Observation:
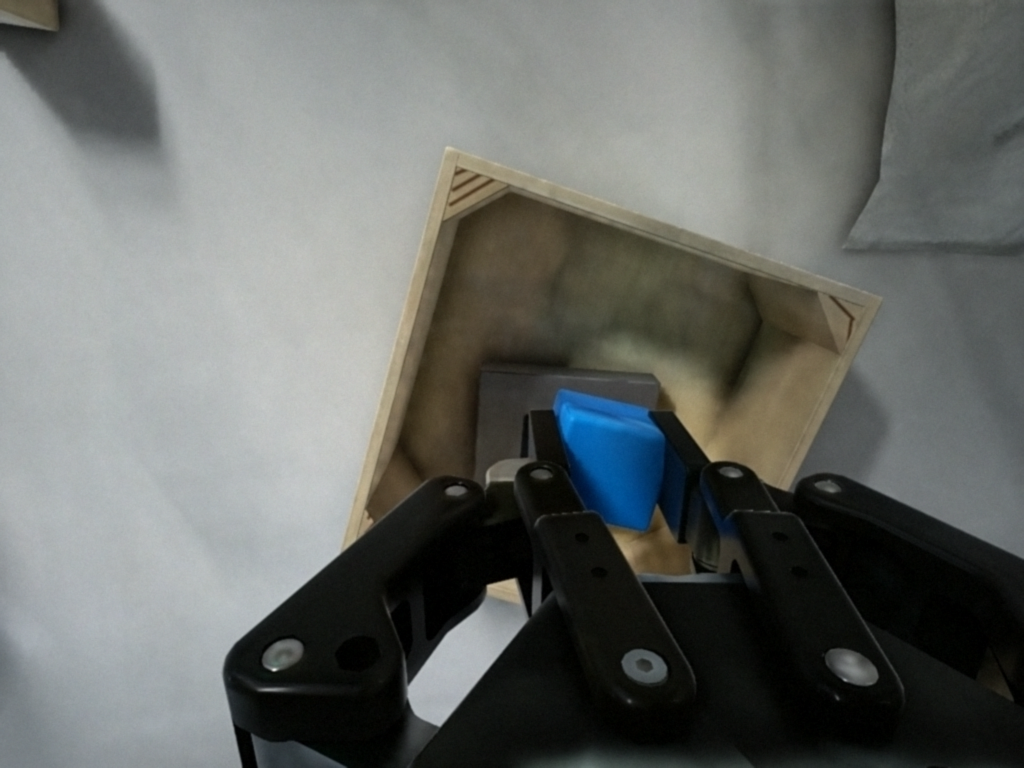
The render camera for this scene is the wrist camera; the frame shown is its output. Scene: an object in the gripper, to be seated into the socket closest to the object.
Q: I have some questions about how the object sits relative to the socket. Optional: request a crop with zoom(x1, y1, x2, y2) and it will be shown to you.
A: zoom(470, 260, 760, 550)
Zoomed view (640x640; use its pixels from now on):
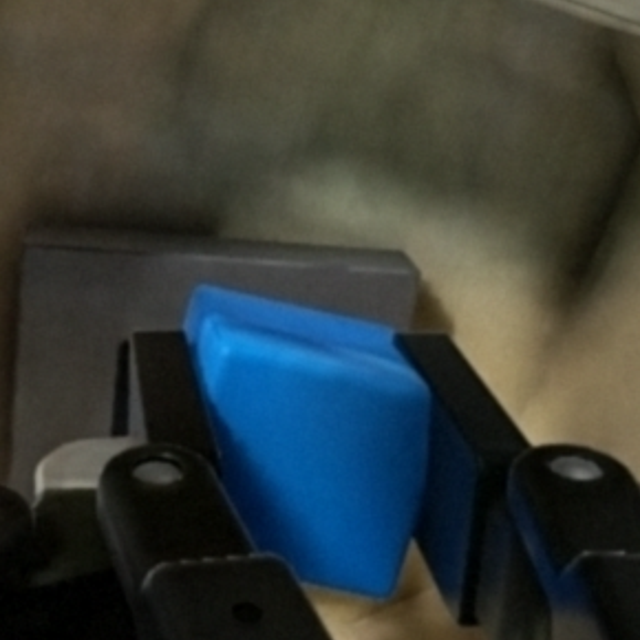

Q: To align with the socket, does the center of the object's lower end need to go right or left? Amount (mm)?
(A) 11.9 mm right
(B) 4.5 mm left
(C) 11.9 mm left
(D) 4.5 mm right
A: C

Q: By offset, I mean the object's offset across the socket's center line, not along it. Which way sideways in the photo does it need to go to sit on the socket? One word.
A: left

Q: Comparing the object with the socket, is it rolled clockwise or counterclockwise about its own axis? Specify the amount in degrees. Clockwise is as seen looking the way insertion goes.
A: clockwise, 9°

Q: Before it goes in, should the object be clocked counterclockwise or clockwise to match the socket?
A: counterclockwise

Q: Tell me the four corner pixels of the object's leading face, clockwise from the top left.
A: (194, 280), (397, 327), (342, 506), (145, 464)

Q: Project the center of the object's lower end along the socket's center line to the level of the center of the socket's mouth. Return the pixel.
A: (238, 305)

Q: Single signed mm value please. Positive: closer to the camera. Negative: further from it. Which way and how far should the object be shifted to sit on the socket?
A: -19.0

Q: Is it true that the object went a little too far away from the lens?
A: No

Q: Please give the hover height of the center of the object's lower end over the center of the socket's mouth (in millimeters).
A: 41.4 mm

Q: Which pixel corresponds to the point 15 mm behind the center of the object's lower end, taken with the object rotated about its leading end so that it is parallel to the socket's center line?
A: (285, 440)

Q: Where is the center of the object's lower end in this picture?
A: (270, 396)

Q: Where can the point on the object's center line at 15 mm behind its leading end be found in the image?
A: (288, 435)

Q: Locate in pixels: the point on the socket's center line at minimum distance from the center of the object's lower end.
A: (219, 533)

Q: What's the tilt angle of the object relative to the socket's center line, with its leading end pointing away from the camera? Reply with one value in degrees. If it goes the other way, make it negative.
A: 2

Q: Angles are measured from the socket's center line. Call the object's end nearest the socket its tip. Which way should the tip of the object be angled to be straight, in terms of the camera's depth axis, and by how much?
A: Toward the camera, 2°

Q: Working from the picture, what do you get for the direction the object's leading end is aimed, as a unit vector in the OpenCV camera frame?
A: [-0.03, -0.24, 0.97]
